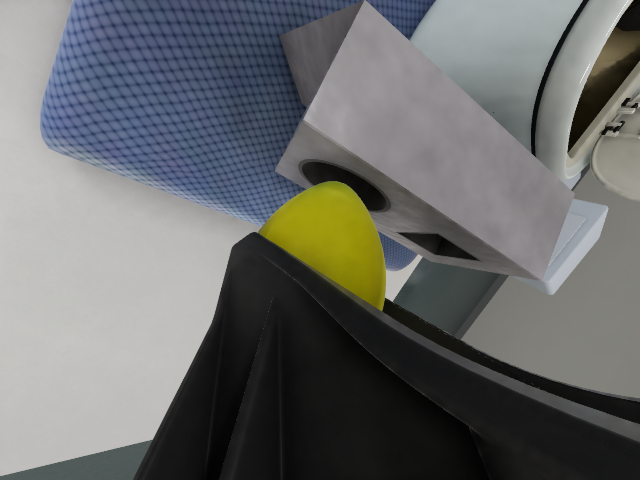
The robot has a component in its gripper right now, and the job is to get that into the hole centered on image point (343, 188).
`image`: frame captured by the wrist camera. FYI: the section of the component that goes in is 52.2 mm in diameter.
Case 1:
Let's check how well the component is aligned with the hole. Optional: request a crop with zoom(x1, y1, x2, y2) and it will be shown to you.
zoom(170, 0, 560, 390)
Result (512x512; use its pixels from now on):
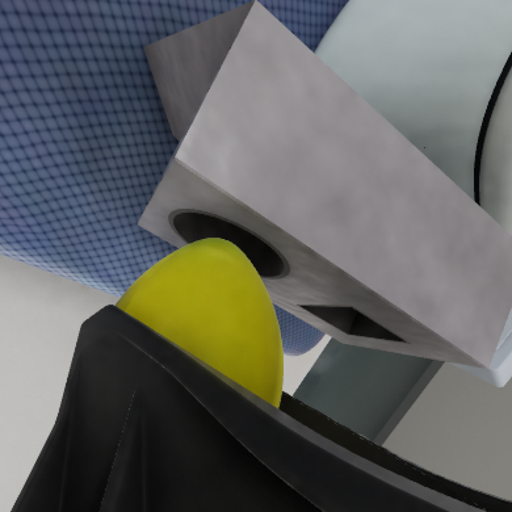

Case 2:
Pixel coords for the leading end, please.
[221, 243]

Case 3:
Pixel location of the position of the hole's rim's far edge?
[219, 262]

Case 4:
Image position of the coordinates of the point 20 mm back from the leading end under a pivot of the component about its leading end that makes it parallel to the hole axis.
[196, 296]

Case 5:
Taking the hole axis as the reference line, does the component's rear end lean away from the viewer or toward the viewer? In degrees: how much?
10° toward

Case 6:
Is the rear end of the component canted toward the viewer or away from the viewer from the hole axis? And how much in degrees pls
10° toward

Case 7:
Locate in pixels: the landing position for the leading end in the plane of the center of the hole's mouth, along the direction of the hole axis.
[234, 216]

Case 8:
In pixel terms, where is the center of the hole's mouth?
[227, 248]

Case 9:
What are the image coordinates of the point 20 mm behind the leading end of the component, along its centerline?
[206, 297]

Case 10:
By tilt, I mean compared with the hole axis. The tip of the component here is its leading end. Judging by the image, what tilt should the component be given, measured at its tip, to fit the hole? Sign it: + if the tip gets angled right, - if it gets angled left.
9°

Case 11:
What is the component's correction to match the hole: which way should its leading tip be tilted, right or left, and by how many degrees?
Right, 9 degrees

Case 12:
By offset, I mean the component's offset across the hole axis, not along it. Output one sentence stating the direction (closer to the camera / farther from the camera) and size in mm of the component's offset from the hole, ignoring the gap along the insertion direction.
The component is 33.0 mm closer to the camera.

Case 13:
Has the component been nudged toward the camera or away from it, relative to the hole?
Toward it

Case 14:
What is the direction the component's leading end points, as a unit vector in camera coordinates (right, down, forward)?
[0.27, -0.93, 0.25]
